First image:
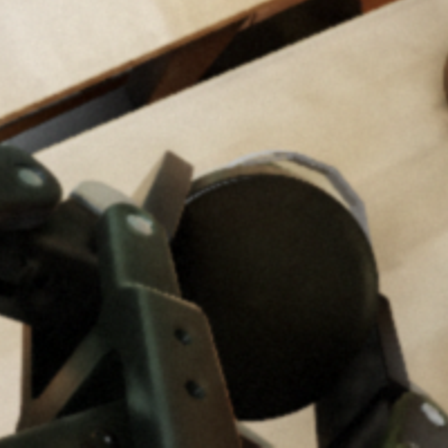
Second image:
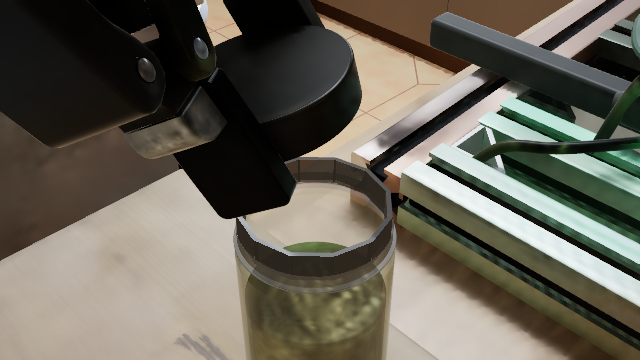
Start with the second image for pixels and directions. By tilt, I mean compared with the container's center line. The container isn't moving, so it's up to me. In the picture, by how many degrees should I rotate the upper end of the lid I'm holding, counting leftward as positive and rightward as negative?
-12°

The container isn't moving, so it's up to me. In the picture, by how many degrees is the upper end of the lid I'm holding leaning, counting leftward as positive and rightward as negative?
12°

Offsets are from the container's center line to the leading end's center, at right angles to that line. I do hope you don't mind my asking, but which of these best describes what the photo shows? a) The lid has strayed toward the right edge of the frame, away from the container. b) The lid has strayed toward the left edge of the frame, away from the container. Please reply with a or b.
b

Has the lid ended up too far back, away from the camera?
Yes

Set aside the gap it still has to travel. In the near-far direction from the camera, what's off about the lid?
It's too far from the camera.

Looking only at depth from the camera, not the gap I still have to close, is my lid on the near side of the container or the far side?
It's on the far side.
